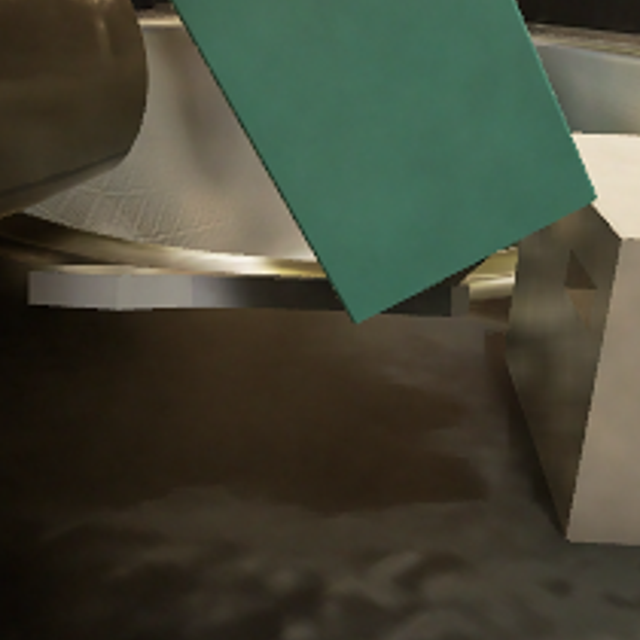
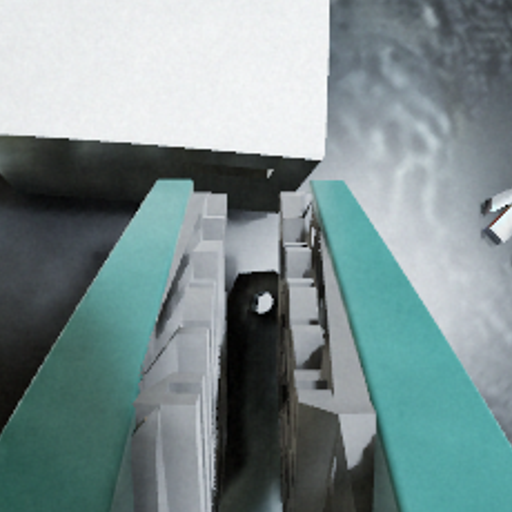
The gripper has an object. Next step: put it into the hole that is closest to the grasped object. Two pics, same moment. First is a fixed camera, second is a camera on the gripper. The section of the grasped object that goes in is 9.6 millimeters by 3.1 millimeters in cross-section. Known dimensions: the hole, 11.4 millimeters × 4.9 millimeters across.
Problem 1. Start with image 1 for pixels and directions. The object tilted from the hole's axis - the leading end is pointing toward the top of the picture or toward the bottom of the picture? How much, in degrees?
0.3° up
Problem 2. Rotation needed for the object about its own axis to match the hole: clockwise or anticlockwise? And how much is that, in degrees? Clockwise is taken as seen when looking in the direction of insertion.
19.2° clockwise
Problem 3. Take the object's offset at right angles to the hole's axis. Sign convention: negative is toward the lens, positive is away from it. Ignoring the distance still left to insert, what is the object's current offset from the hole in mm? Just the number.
-5.6
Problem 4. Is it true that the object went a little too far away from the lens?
No
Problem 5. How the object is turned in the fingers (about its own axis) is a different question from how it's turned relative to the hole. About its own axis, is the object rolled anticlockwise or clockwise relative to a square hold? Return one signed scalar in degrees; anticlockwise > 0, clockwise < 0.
12.7
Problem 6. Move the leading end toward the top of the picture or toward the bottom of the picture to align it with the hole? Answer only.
up
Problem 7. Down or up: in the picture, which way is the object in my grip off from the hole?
down
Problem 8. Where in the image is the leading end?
[467, 298]
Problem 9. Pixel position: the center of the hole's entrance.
[579, 287]
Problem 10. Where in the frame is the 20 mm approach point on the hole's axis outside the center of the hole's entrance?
[393, 279]
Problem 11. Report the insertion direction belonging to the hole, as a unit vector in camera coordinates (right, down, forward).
[1.00, 0.04, -0.02]
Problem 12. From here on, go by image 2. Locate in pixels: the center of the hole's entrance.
[226, 170]
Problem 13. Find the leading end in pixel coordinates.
[265, 270]
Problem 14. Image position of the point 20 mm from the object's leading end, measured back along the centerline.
[255, 428]
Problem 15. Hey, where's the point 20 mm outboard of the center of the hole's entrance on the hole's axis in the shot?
[215, 324]
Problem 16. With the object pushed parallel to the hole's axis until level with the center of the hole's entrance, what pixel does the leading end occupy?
[271, 173]
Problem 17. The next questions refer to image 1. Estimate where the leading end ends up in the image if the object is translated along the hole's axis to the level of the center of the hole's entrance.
[593, 304]
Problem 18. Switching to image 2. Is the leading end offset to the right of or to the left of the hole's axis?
right
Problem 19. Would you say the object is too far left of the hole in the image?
No
